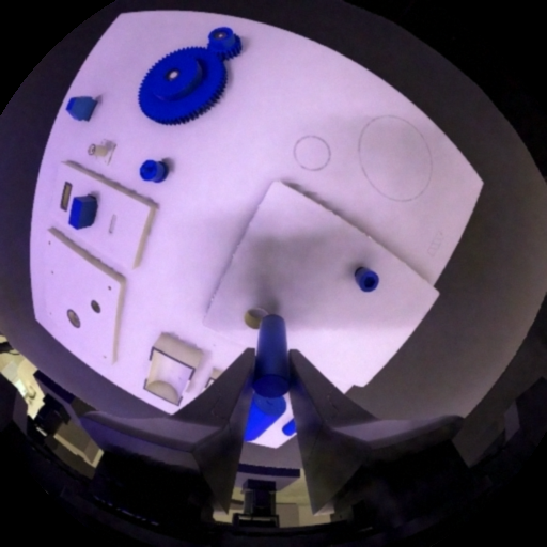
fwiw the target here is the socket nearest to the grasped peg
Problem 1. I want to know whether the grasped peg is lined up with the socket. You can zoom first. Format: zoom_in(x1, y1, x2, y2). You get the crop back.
zoom_in(190, 270, 340, 420)
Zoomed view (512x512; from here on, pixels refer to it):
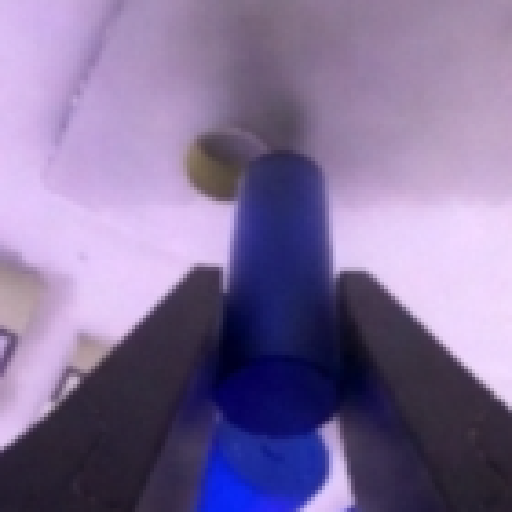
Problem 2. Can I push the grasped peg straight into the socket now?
Not yet. Shift the grasped peg 10.3 mm left and 2.7 mm to the far side. Then guide it straight in.
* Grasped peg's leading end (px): (283, 188)
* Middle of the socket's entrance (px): (228, 166)
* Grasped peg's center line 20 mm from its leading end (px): (281, 257)
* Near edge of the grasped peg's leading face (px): (286, 149)
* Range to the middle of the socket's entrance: 14.4 cm
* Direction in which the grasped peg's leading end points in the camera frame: [0.01, -0.33, 0.94]
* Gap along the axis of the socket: 10.5 mm
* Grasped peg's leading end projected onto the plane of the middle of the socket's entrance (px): (283, 158)
